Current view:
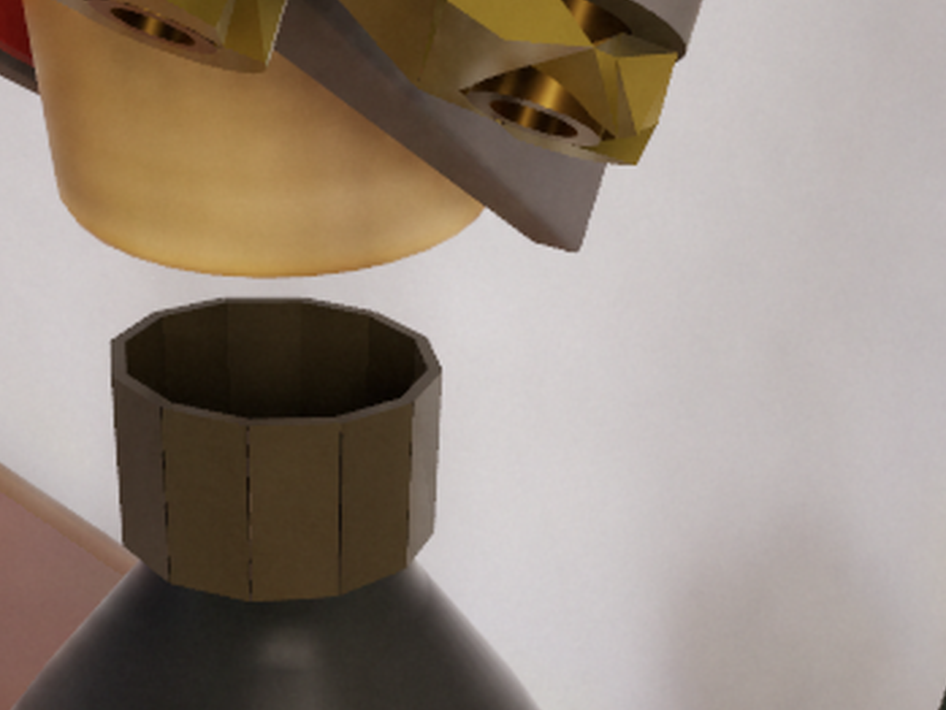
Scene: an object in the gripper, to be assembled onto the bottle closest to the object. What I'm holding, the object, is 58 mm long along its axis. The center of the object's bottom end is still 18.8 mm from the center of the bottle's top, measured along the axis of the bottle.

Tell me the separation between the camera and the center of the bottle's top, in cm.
15.4 cm

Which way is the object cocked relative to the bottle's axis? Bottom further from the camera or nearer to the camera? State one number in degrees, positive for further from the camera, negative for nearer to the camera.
7.3

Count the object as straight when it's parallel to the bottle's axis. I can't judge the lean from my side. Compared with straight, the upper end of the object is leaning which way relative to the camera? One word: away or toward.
toward

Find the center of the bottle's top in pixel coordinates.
(276, 355)

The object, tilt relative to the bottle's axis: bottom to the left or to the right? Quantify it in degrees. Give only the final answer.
right, 4.1 deg

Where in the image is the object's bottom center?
(283, 183)

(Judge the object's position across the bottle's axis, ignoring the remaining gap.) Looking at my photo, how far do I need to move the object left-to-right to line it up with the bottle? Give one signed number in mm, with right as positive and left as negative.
-0.7 mm

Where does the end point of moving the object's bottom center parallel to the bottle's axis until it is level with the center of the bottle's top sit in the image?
(284, 382)

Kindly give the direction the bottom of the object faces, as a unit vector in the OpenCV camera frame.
[-0.06, 0.77, 0.63]

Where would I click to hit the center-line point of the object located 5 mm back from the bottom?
(278, 128)

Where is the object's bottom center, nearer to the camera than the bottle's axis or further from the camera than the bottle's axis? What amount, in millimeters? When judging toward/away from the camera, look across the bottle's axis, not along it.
nearer, 6.4 mm

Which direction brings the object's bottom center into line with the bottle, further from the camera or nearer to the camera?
further

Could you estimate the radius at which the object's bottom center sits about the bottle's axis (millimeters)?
6.5 mm
